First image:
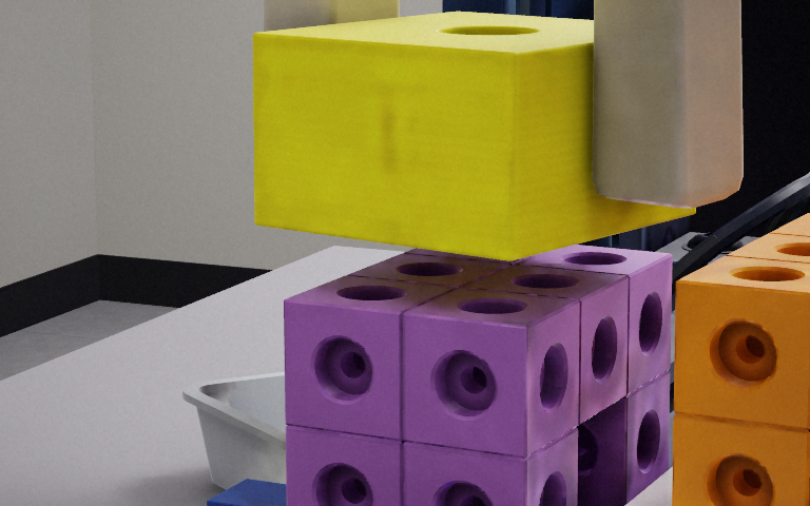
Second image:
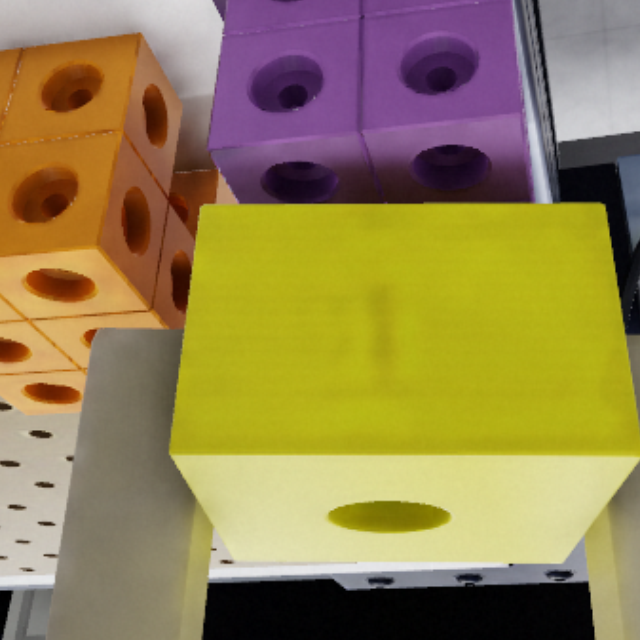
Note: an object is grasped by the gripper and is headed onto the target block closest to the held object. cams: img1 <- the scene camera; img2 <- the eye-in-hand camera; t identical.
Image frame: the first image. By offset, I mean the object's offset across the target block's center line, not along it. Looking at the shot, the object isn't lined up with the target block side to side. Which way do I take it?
Right
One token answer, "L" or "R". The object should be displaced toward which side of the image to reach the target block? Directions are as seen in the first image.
R
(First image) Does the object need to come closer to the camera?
No.
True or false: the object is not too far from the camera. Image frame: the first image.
True
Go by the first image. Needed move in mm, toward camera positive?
-2.0 mm
